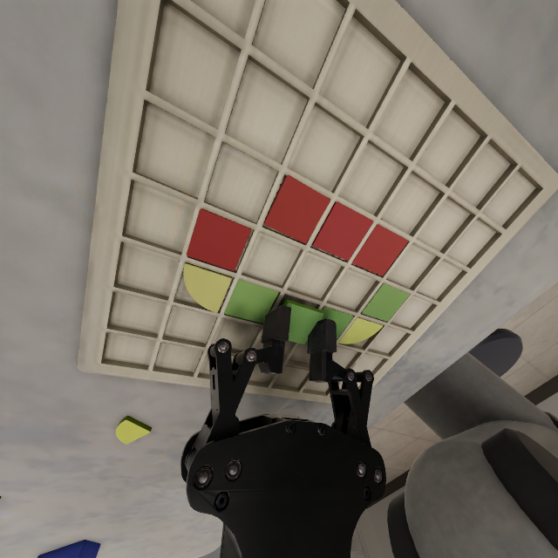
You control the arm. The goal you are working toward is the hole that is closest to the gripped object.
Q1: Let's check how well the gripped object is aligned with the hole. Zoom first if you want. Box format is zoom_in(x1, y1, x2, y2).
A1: zoom_in(240, 270, 340, 370)
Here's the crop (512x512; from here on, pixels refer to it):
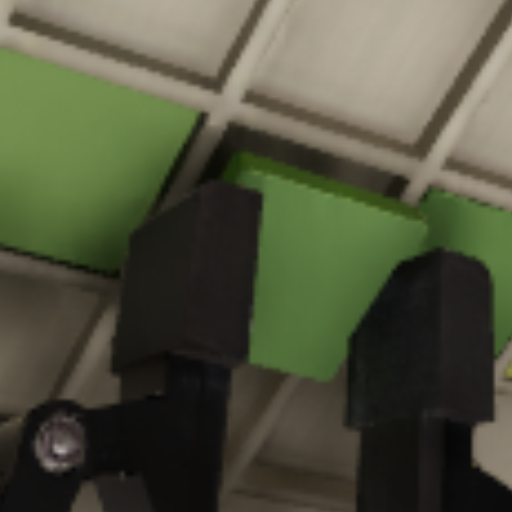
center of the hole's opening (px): (275, 232)
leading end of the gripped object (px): (282, 262)
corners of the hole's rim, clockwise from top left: (229, 119), (413, 178), (315, 331), (138, 286)
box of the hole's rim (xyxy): [138, 119, 413, 331]
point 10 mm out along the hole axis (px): (294, 285)
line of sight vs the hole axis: 41°
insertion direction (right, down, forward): [-0.17, -0.48, 0.86]
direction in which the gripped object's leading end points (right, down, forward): [-0.17, -0.47, 0.87]
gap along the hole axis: 7.4 mm
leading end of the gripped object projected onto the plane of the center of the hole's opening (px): (268, 224)

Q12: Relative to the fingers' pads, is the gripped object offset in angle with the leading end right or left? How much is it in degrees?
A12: Unclear from this view: probably between 25° left and 13° right. I'd look again from closer, or from another side.

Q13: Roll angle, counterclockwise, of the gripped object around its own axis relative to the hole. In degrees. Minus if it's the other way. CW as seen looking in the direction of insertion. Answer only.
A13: 0

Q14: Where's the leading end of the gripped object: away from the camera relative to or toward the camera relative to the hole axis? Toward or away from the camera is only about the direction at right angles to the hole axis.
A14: toward
